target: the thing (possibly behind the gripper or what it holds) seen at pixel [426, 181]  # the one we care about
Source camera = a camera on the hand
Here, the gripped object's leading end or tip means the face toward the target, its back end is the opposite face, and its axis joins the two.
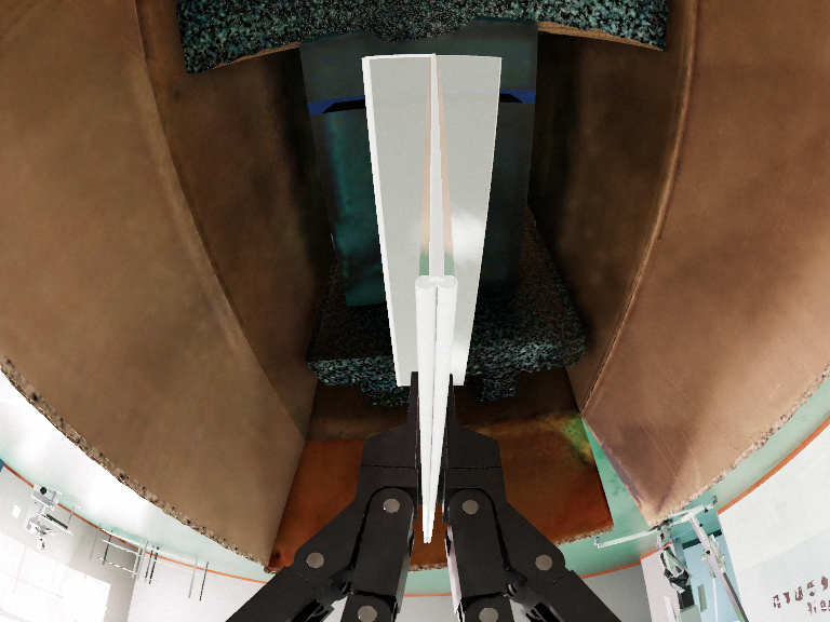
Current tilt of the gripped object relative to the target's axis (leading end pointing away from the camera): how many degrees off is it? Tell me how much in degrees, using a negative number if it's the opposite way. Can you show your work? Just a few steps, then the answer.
If it were straight, the gripped object would be seen about 37° from end-on
It's seen about 44° from end-on
Its back end leans 44 - 37 = 7° further from the camera, so its leading end points nearer to the camera
=> -7
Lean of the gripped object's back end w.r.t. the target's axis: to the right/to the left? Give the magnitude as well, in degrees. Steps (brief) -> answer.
Leading end at x=431, y=276
50 mm back along its center line: x=433, y=365
If it were straight, that would be at x=435, y=355
The difference has a component of 2.7 px to the left
At about 2.6 px/mm, that's 2.7 / 2.6 = 1.0 mm
Its back end leans asin(1.0 / 50) = 1° that way, so its leading end points to the right
=> left, 1 degree
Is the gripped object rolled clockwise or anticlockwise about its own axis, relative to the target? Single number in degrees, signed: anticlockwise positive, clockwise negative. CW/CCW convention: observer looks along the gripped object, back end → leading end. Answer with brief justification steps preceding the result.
Across its leading end, its midline runs from x=384, y=276 to x=478, y=276
Matched to the target, that would run from x=384, y=277 to x=478, y=274
So it's rolled about 2° clockwise
=> -2
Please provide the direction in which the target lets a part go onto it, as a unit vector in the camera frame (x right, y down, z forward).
[0.00, -0.67, 0.74]
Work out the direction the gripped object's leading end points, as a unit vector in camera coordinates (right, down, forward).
[0.01, -0.76, 0.66]
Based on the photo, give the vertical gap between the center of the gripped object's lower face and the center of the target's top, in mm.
117.0 mm
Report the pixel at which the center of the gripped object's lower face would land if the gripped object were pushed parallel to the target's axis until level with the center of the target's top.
x=426, y=181
